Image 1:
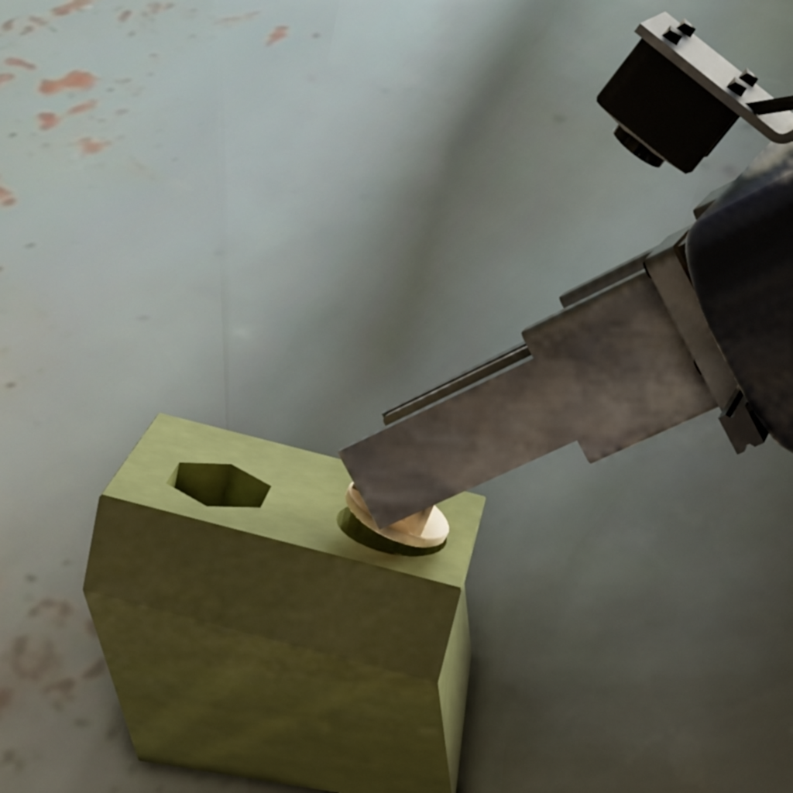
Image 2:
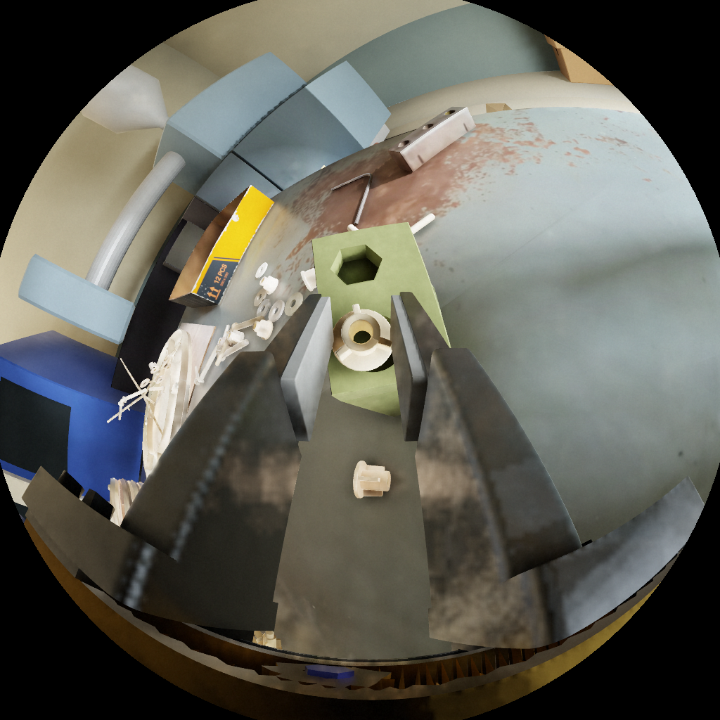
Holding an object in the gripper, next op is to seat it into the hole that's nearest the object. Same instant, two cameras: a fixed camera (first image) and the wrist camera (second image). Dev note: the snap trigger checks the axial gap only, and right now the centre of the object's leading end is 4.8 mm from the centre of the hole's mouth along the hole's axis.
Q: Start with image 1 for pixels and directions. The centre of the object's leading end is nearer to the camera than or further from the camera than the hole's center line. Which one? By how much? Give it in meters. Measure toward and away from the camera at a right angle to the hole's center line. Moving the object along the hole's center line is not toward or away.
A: nearer, 0.0038 m
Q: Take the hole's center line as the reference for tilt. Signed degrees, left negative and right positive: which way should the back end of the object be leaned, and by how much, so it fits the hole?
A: -11°
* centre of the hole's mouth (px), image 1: (391, 529)
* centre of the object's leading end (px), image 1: (394, 517)
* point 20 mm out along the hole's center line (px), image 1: (410, 447)
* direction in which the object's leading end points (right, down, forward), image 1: [-0.39, 0.85, 0.35]
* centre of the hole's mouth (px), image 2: (372, 341)
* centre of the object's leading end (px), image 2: (362, 340)
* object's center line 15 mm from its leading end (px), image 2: (361, 333)
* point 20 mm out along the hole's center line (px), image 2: (369, 322)
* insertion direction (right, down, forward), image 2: [0.09, 0.25, 0.96]
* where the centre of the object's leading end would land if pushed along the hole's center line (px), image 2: (363, 344)
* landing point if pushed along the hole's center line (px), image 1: (390, 536)
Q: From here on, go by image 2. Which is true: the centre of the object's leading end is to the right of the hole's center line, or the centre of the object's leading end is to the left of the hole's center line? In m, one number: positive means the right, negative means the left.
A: -0.0038
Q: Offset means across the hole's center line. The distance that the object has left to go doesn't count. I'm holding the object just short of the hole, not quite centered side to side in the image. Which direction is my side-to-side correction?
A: Rightward.
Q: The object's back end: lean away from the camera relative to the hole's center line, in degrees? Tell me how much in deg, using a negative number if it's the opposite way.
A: -11
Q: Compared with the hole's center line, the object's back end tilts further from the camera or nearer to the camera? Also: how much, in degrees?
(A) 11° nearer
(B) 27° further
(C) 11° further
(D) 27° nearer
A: A
